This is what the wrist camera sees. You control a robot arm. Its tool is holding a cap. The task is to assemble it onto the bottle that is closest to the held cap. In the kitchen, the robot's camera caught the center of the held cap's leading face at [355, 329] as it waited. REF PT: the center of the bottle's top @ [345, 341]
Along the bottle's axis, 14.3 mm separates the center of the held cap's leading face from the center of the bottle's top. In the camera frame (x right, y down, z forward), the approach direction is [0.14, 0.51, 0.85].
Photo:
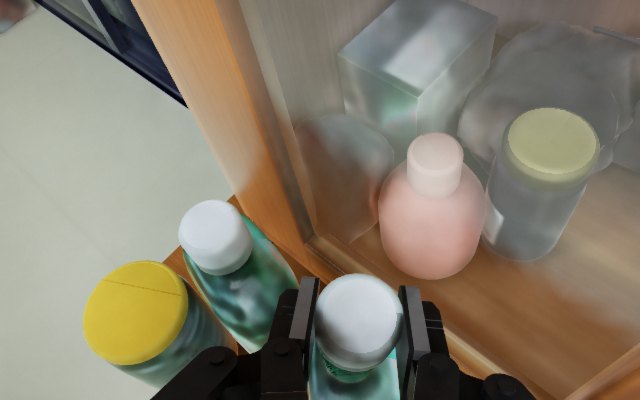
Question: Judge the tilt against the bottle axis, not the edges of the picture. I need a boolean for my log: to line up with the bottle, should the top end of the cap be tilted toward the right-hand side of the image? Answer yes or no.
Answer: no
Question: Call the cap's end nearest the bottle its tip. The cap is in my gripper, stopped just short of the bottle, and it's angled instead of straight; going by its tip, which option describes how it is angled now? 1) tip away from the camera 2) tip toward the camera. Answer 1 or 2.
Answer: 1
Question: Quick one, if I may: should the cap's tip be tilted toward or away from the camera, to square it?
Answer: Toward
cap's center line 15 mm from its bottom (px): [357, 320]
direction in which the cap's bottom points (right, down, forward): [0.00, 0.42, 0.91]
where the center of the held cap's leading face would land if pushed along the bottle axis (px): [358, 339]
